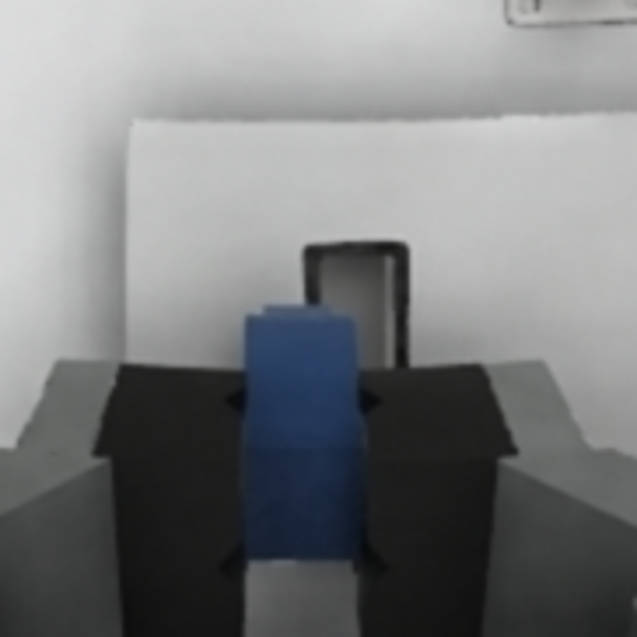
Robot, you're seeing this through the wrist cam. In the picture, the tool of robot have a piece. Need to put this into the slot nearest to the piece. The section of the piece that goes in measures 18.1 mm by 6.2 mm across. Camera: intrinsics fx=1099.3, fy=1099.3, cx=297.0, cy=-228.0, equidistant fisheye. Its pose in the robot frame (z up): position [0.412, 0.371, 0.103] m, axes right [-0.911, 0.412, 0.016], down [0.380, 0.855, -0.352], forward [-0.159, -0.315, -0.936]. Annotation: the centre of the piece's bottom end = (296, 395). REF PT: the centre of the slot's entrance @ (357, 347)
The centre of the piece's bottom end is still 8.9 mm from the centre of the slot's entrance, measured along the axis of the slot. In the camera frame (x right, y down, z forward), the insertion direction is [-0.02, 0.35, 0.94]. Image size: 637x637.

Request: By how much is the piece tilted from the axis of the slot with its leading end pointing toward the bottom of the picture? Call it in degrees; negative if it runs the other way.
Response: -7
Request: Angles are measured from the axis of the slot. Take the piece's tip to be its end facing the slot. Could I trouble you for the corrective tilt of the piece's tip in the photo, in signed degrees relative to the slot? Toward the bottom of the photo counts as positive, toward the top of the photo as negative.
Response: +7°
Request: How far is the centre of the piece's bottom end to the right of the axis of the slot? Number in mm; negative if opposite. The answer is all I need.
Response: -6
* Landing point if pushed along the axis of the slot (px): (295, 378)
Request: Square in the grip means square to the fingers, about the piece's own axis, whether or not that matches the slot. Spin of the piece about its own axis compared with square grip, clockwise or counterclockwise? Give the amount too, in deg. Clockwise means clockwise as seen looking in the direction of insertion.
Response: 0°
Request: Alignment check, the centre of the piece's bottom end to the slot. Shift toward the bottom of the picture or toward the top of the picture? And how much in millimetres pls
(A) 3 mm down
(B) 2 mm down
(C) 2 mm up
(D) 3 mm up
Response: D
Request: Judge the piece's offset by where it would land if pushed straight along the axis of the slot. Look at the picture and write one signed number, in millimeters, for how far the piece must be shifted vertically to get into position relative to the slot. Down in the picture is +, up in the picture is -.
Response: -3 mm
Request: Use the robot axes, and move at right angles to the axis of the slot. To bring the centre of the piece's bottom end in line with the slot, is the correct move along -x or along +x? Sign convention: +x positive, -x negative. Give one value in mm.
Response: -7
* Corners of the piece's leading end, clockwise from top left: (263, 304), (331, 304), (329, 481), (262, 481)
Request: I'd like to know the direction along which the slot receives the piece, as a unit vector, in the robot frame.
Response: [0.00, 0.00, -1.00]
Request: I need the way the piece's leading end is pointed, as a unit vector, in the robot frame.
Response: [-0.05, -0.11, -0.99]
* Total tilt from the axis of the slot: 7°
